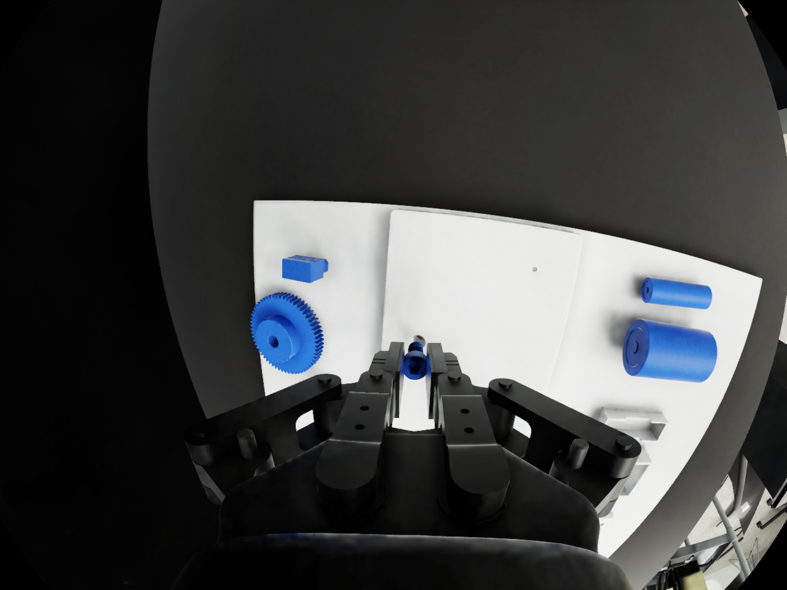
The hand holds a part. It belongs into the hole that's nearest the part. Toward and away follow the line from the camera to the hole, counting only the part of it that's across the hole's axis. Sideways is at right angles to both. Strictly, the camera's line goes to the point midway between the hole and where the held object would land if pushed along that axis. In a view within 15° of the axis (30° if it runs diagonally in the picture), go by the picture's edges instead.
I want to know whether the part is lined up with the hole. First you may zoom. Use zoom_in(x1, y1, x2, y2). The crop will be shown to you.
zoom_in(360, 310, 460, 410)
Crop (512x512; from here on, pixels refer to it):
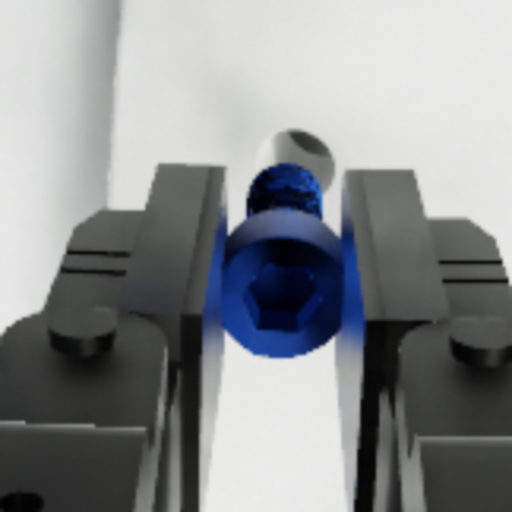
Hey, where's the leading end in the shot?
(284, 197)
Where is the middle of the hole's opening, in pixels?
(295, 166)
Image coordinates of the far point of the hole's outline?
(278, 196)
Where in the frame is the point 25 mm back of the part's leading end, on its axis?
(282, 286)
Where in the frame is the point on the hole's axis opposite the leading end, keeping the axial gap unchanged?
(278, 196)
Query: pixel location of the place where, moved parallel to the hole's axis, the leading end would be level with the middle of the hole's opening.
(302, 167)
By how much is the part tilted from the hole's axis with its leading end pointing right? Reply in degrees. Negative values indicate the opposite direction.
-9
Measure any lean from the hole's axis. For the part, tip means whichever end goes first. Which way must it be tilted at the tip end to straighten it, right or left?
right
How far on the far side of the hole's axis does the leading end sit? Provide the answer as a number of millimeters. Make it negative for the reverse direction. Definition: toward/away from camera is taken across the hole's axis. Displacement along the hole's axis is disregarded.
0
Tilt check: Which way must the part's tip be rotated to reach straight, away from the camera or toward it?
The tip must be rotated 10° toward the camera.
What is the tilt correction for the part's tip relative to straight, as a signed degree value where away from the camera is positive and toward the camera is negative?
-10°
